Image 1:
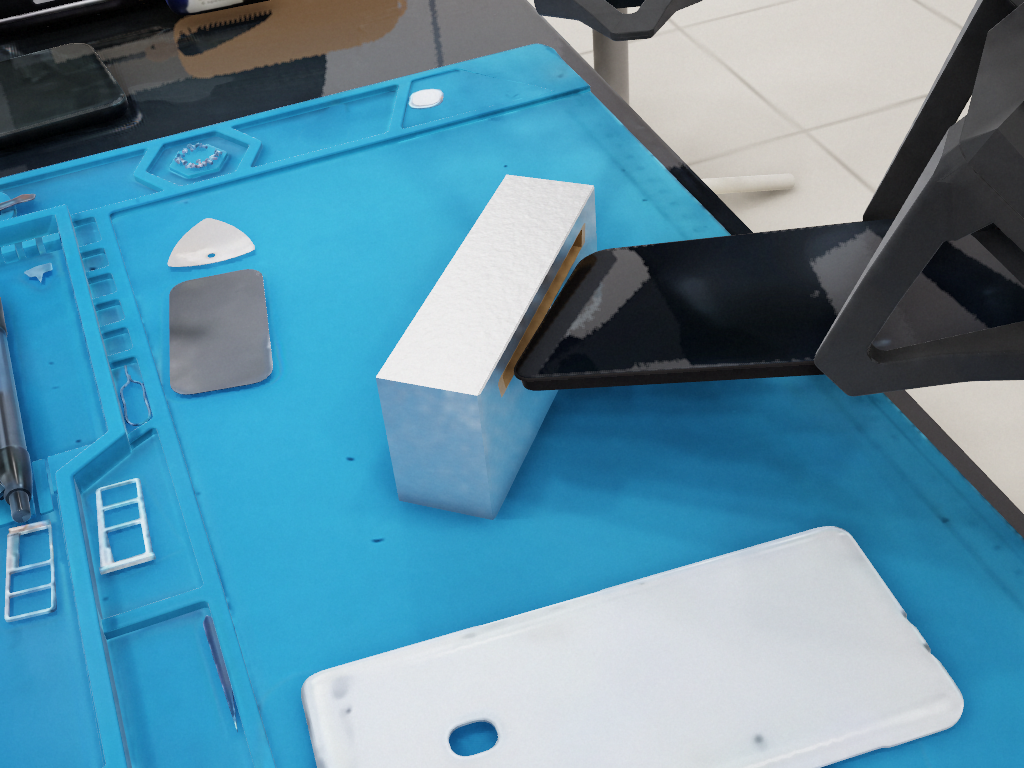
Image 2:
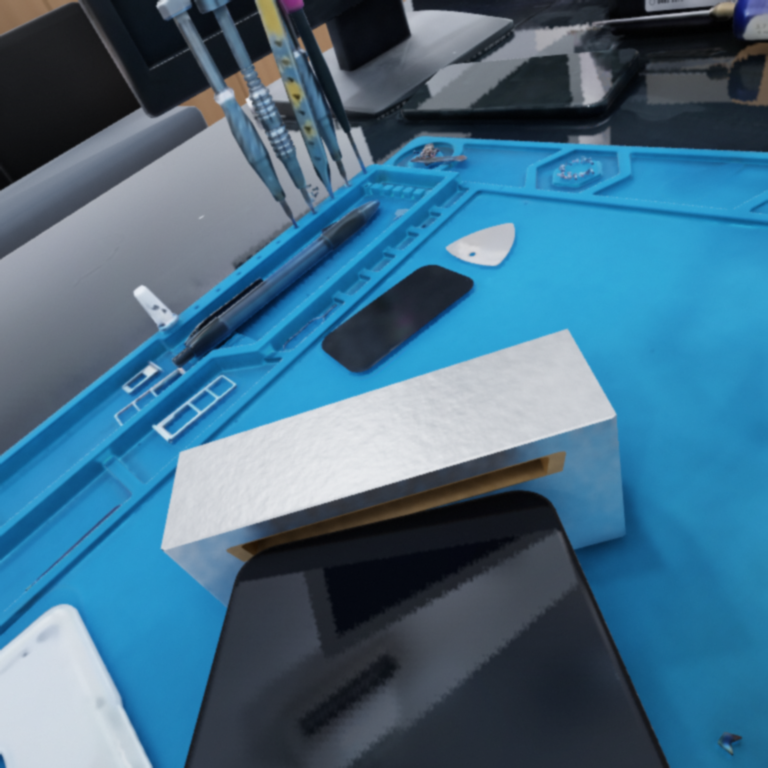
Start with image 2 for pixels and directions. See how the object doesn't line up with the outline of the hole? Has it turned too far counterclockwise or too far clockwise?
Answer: clockwise
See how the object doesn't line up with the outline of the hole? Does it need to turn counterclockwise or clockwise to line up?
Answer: counterclockwise
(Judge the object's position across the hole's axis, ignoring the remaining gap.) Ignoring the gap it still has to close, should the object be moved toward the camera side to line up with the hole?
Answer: Yes
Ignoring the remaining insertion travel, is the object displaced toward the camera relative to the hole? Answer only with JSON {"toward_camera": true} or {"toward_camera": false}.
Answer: {"toward_camera": false}
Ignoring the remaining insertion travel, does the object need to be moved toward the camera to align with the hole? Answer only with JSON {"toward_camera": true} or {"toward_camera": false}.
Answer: {"toward_camera": true}
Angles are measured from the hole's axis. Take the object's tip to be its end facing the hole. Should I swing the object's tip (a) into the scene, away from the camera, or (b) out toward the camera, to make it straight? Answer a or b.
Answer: b
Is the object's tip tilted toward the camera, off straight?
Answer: No.
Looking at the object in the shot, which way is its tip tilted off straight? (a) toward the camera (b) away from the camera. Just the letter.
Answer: b
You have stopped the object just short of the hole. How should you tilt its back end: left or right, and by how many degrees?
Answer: Right, 4°
